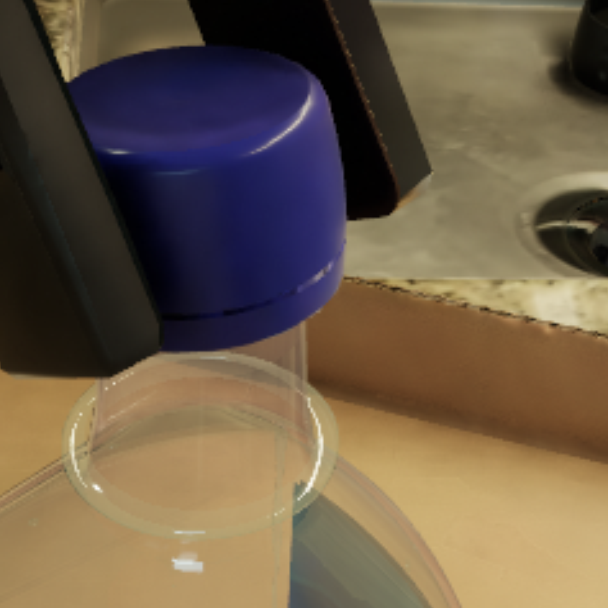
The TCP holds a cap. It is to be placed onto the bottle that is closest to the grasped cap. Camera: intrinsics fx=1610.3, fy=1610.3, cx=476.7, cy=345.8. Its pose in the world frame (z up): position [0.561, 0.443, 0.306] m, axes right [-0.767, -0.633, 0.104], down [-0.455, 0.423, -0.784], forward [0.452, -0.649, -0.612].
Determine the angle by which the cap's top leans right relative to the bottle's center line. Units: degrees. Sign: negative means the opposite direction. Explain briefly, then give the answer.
Leading end at [207, 280]
20 mm back along its center line: [185, 110]
If it were straight, that would be at [207, 119]
The difference has a component of 22.6 px left
At about 10.08 px/mm, that's 22.6 / 10.08 = 2.2 mm
Its top leans asin(2.2 / 20) = 6° that way, so its leading end points right
Answer: -6
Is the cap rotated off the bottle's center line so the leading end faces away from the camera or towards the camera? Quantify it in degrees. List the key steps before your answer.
If it were straight, the cap would be seen about 54° from end-on
It's seen about 60° from end-on
Its top leans 60 - 54 = 6° away from the camera, so its leading end points towards the camera
Answer: 6 degrees towards
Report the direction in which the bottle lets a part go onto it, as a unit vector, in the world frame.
[0.00, 0.00, -1.00]
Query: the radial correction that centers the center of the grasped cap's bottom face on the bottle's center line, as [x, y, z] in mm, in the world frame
[0.7, 0.1, 0.0]
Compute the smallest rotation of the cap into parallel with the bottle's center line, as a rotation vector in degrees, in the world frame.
[1, -8, 0]
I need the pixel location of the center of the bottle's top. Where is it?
[202, 312]
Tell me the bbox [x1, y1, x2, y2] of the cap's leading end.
[67, 214, 345, 356]
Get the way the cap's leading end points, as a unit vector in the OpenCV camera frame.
[0.02, 0.84, 0.55]
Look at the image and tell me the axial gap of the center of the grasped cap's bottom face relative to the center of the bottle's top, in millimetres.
4.7
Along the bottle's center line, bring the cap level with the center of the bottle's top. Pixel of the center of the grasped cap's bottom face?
[207, 314]
